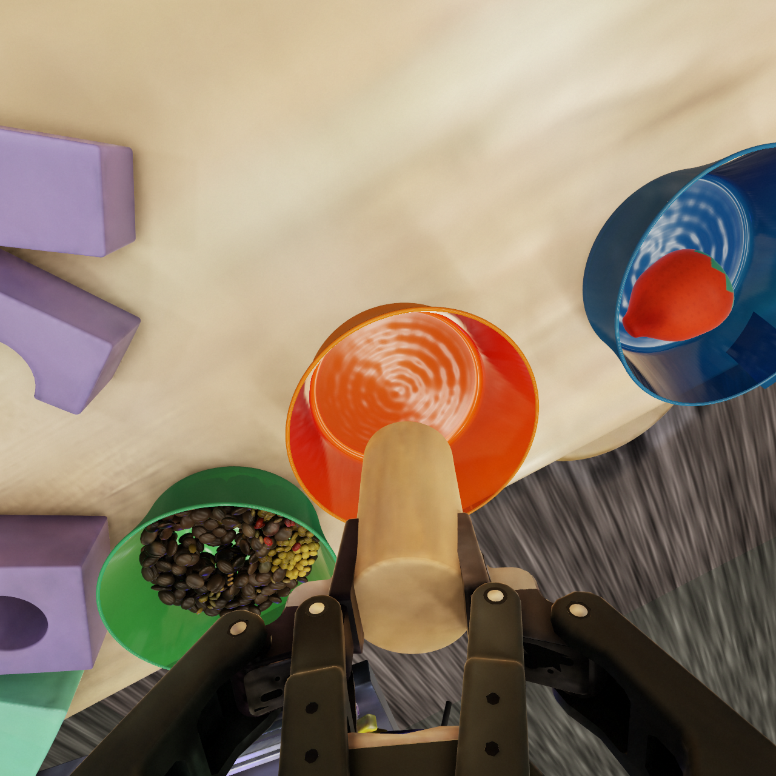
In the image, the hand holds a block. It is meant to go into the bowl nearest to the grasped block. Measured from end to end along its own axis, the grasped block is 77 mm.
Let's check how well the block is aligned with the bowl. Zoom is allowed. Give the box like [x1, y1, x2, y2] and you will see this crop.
[160, 180, 640, 660]
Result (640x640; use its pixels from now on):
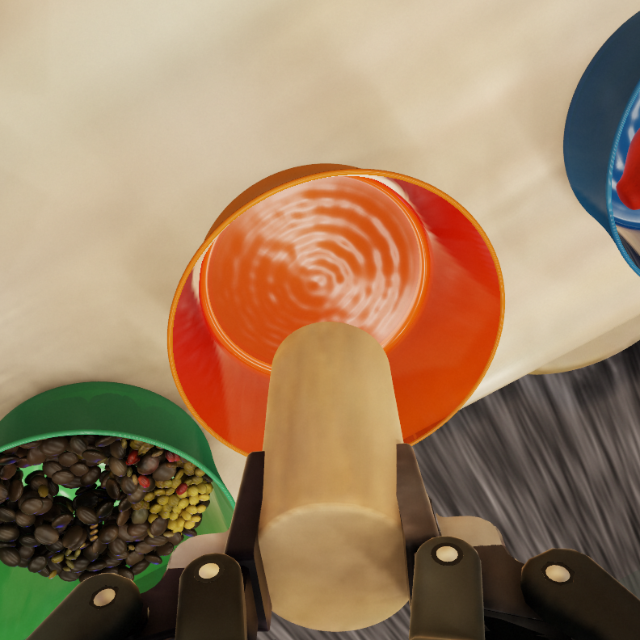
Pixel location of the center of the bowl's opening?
[343, 337]
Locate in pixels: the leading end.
[330, 371]
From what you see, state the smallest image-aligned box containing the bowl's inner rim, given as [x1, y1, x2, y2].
[173, 175, 499, 466]
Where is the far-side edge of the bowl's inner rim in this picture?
[389, 454]
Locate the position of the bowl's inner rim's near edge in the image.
[284, 189]
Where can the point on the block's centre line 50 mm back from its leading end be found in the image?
[328, 483]
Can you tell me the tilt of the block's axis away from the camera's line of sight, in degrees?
34 degrees
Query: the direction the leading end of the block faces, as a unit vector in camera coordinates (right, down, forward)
[0.05, -0.43, 0.90]
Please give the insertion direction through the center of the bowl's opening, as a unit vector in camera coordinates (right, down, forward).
[-0.17, -0.42, 0.89]
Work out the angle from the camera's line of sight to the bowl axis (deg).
33 degrees
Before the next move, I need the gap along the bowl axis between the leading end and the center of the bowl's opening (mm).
18.7 mm
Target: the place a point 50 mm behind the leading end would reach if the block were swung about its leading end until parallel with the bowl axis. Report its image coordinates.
[371, 481]
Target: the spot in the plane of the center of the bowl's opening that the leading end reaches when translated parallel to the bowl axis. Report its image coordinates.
[319, 342]
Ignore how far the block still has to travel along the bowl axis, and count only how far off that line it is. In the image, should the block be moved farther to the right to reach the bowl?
Yes
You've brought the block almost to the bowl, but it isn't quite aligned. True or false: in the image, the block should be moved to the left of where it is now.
False
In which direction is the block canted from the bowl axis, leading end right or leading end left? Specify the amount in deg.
Right, 12 degrees
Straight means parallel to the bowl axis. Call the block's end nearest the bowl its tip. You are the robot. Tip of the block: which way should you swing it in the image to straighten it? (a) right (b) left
b
